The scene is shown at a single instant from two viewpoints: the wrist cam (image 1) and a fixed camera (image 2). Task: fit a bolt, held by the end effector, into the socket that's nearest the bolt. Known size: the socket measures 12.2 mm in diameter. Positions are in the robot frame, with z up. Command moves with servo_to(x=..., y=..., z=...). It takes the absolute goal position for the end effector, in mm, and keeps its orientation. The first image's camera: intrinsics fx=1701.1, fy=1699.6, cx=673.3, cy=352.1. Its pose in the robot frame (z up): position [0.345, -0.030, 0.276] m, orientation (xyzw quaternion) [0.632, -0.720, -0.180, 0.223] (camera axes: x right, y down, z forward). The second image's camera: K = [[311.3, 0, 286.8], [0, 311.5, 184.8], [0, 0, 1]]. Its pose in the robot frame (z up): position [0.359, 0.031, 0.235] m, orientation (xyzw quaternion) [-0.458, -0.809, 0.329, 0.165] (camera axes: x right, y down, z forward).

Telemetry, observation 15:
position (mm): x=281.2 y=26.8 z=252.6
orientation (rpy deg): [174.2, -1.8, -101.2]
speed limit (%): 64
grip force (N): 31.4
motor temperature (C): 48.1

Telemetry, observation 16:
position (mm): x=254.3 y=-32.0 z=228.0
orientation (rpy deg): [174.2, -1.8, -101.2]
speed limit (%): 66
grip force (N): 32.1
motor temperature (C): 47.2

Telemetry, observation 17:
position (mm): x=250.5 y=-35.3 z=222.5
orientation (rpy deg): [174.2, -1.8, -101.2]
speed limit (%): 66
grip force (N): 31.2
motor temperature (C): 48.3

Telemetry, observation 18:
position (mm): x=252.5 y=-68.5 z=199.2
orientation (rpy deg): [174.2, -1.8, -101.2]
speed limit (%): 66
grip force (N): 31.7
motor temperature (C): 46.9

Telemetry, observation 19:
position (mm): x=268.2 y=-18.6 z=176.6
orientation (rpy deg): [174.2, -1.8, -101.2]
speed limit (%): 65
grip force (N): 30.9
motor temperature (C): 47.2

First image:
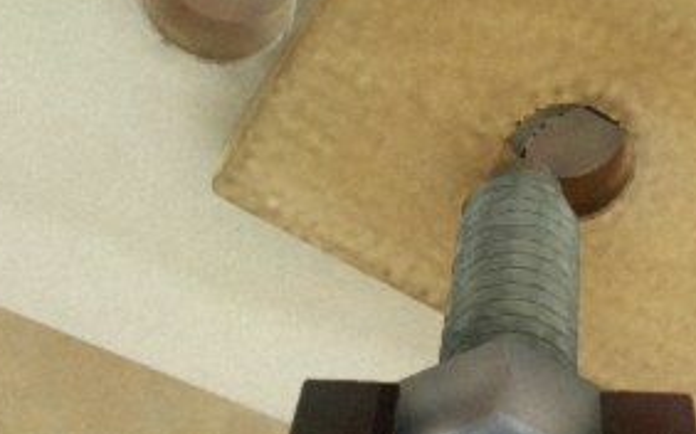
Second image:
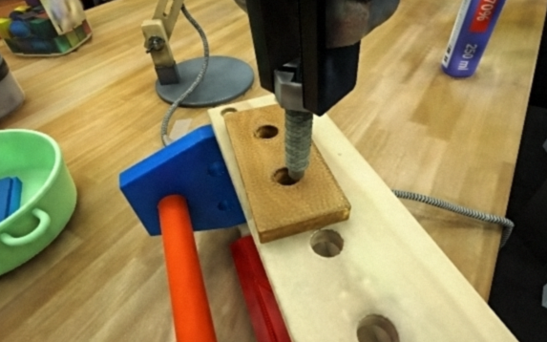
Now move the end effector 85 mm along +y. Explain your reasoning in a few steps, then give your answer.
Now at x=268.2 y=-18.6 z=176.6
Move by x=0.0 y=85.0 z=0.0
x: 268.2 + 0.0 = 268.2
y: -18.6 + 85.0 = 66.4
z: 176.6 + 0.0 = 176.6
So: servo_to(x=268.2, y=66.4, z=176.6)
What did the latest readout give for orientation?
[174.2, -1.8, -101.2]
